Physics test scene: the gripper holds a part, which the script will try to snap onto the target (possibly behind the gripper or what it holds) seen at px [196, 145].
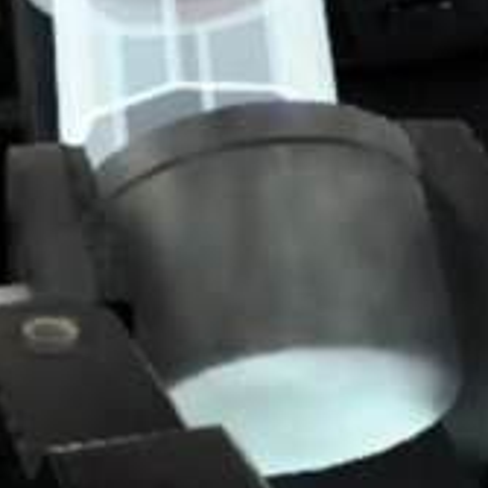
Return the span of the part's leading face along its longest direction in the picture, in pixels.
340 px
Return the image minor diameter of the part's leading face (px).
165 px
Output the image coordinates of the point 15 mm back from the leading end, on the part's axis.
(272, 329)
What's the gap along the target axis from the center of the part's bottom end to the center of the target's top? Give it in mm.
4.1 mm
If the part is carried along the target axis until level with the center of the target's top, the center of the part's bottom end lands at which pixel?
(240, 147)
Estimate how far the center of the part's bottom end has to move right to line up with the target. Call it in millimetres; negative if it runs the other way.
-4.1
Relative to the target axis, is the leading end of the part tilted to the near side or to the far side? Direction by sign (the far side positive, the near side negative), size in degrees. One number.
5.2
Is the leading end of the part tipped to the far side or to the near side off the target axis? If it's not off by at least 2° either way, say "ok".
far side
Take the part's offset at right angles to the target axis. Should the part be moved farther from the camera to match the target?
No
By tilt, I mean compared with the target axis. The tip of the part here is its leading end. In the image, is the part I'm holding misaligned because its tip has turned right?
No
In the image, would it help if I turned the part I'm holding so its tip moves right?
Yes
